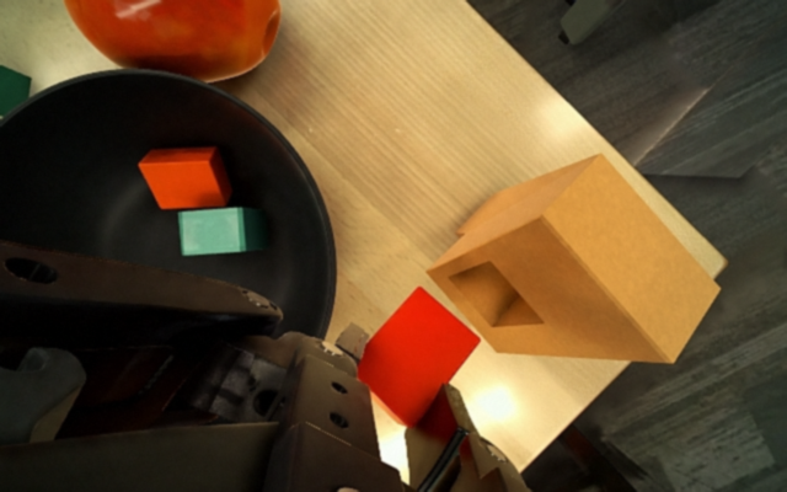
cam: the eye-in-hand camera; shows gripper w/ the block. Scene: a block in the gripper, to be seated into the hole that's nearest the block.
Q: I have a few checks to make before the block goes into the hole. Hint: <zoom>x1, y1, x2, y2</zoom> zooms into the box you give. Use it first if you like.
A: <zoom>350, 140, 620, 410</zoom>
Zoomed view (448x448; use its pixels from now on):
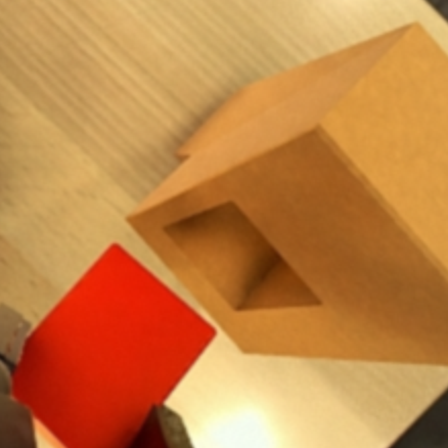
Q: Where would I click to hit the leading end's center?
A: [148, 302]
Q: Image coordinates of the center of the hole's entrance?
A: [233, 262]
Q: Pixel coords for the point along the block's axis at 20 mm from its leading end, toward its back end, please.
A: [91, 370]
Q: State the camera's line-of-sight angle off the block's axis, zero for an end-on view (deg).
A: 73°
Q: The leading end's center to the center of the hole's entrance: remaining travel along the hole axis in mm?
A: 22 mm
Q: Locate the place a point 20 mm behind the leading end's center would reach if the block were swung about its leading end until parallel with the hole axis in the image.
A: [86, 366]
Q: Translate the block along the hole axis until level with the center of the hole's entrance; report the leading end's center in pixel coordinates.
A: [209, 239]
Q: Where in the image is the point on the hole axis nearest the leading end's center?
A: [172, 327]
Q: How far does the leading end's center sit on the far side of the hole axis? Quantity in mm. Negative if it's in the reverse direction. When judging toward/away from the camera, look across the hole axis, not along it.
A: 0
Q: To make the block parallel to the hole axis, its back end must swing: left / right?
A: left
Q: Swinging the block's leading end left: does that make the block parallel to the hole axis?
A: no
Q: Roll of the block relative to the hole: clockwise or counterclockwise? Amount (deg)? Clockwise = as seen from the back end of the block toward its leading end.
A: counterclockwise, 13°
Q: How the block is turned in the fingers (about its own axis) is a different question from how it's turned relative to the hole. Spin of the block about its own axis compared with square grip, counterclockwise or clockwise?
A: counterclockwise
